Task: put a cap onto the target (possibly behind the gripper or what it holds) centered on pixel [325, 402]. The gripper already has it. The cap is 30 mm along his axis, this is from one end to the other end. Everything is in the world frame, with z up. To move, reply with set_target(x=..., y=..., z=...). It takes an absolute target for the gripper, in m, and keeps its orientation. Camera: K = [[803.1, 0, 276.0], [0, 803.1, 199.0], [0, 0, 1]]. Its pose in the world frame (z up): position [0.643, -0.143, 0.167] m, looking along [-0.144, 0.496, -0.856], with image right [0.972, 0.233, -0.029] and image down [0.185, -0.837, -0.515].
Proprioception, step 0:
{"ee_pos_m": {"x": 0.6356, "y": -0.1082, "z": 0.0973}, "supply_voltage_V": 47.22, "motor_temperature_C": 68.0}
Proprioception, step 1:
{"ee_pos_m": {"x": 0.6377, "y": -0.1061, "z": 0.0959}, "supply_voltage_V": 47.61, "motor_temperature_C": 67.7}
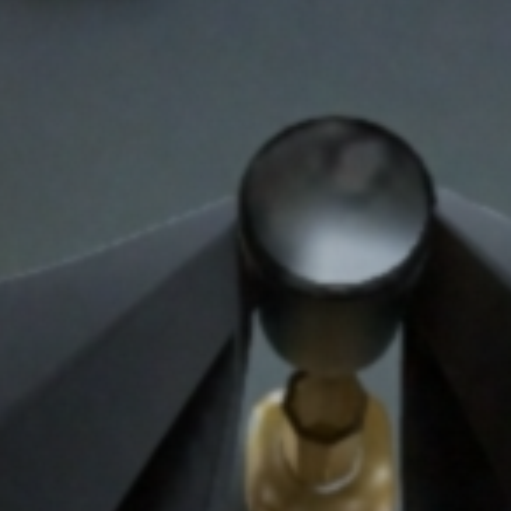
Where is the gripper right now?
{"x": 0.6377, "y": -0.1061, "z": 0.0959}
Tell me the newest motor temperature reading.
67.7 C
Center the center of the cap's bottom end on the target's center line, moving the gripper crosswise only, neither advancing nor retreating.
set_target(x=0.6384, y=-0.1093, z=0.0959)
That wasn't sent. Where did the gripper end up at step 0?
{"x": 0.6356, "y": -0.1082, "z": 0.0973}
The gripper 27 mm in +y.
set_target(x=0.6377, y=-0.0791, z=0.0959)
